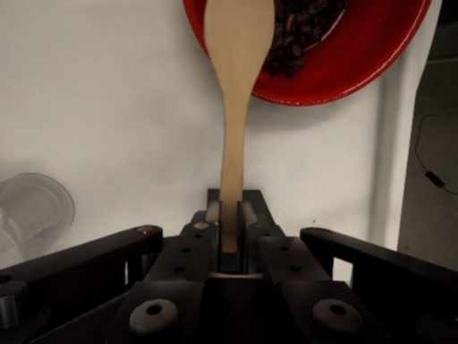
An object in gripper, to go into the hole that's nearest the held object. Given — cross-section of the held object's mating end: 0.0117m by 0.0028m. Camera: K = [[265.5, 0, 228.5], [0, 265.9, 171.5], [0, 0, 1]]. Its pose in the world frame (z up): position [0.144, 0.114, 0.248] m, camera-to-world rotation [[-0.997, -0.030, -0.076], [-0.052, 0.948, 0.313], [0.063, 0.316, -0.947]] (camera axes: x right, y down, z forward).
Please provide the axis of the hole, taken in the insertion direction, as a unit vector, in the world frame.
[0.00, 1.00, 0.00]
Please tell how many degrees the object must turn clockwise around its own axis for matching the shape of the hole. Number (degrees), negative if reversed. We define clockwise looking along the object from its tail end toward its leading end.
-4
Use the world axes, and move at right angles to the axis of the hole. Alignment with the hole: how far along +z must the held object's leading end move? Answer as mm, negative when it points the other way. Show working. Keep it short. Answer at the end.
Move right ≈ 3.3 mm, along [-0.99, 0.00, 0.11]
Move to the far side ≈ -4.7 mm, along [-0.11, 0.00, -0.99]
z: 3.3 × 0.11 + -4.7 × -0.99 = 5.0 mm
Answer: 5.0
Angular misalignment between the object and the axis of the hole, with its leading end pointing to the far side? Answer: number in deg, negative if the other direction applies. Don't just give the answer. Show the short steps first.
If it were straight, the object would be seen about 55° from end-on
It's seen about 56° from end-on
Its tail end leans 56 - 55 = 1° to the far side, so its leading end points to the near side
Answer: -1
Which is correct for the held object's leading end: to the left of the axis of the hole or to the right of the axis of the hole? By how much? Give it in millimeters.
Left, 3.3 mm
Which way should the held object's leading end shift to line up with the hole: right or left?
Right
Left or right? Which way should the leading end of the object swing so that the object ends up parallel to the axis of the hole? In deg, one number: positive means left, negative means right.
1
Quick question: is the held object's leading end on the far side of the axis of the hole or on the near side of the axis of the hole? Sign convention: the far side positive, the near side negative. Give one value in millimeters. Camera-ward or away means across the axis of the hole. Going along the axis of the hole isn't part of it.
4.7
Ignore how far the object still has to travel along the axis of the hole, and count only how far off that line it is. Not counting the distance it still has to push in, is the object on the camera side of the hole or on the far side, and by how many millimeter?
On the far side, 4.7 mm.
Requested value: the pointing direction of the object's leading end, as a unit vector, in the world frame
[-0.01, 1.00, 0.02]
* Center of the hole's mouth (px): (233, 274)
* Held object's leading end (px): (228, 252)
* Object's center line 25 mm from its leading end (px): (230, 210)
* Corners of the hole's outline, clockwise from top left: (221, 271), (245, 271), (246, 277), (221, 277)
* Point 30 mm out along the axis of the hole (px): (236, 225)
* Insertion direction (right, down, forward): [-0.05, 0.95, 0.31]
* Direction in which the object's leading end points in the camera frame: [-0.04, 0.95, 0.29]
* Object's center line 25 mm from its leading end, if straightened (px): (231, 210)
